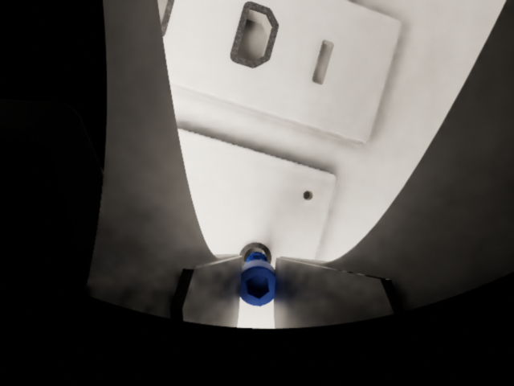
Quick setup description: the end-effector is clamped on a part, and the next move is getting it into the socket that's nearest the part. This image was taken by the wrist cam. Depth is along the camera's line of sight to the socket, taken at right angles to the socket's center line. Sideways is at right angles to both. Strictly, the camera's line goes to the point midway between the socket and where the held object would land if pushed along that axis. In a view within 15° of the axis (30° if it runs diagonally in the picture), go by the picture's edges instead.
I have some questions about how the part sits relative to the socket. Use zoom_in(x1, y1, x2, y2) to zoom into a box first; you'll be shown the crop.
zoom_in(210, 210, 310, 310)
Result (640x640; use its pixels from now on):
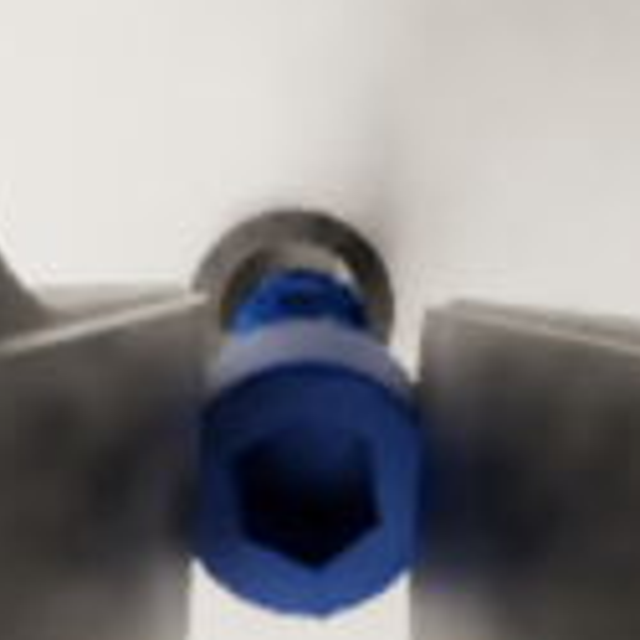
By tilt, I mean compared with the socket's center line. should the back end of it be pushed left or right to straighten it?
right
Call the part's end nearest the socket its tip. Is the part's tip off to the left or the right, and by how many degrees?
The right, 8°
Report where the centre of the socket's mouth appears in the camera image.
(290, 314)
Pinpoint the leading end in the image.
(301, 334)
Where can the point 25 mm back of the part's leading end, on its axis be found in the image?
(305, 471)
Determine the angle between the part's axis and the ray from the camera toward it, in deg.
15°
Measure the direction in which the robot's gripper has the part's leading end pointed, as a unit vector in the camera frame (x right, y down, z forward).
[-0.01, -0.09, 1.00]
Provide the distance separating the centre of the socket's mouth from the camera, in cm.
15.2 cm
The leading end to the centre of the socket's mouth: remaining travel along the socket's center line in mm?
3 mm
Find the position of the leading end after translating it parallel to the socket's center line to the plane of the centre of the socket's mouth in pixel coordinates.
(294, 322)
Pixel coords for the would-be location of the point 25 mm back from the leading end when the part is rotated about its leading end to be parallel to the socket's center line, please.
(374, 455)
